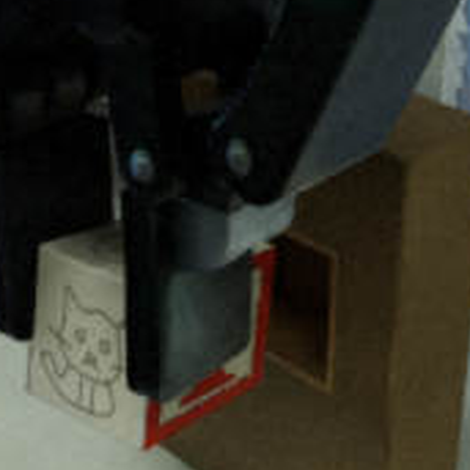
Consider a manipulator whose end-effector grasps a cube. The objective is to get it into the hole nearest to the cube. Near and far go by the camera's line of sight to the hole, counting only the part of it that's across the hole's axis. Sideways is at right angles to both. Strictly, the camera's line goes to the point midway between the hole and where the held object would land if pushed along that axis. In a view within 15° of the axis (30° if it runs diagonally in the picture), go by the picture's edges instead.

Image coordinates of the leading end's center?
[212, 292]

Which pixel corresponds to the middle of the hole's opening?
[275, 293]

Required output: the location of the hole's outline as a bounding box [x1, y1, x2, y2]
[224, 203, 332, 386]

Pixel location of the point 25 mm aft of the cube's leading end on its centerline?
[109, 336]

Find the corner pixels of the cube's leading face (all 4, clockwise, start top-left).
[165, 204], [277, 245], [262, 382], [153, 334]

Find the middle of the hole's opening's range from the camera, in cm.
20.7 cm

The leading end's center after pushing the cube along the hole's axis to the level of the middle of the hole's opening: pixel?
[253, 271]

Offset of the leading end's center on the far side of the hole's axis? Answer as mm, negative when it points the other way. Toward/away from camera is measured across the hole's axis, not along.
3.4

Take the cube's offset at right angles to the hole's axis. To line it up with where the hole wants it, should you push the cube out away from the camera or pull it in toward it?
Pull in

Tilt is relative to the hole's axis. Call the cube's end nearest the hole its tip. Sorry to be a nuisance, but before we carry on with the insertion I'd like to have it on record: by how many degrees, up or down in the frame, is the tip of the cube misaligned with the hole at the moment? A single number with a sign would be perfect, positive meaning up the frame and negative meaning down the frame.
-3°

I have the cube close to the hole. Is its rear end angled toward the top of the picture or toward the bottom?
Top

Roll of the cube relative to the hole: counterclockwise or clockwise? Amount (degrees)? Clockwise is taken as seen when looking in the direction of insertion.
counterclockwise, 2°

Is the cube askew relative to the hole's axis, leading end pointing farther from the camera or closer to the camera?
farther

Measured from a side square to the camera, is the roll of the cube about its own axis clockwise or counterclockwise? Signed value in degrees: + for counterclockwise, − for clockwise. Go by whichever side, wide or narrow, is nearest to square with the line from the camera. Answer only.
-36
